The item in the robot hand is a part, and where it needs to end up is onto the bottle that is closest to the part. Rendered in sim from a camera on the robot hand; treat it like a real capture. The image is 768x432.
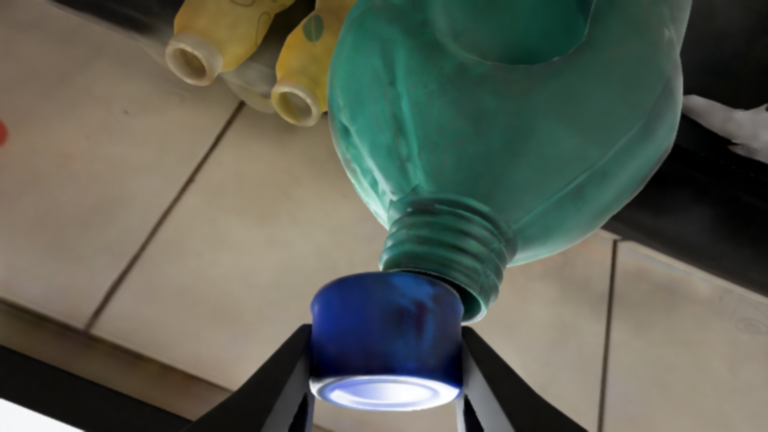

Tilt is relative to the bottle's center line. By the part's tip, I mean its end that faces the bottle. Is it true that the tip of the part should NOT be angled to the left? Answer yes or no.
yes
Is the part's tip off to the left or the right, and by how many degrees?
The left, 18°
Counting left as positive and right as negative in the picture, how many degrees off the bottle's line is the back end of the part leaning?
-18°
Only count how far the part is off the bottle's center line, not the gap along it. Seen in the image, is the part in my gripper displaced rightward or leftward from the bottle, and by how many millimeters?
Leftward, 9 mm
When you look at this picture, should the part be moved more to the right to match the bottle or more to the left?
right
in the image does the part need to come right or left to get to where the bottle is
right
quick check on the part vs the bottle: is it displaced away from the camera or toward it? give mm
toward the camera, 3 mm
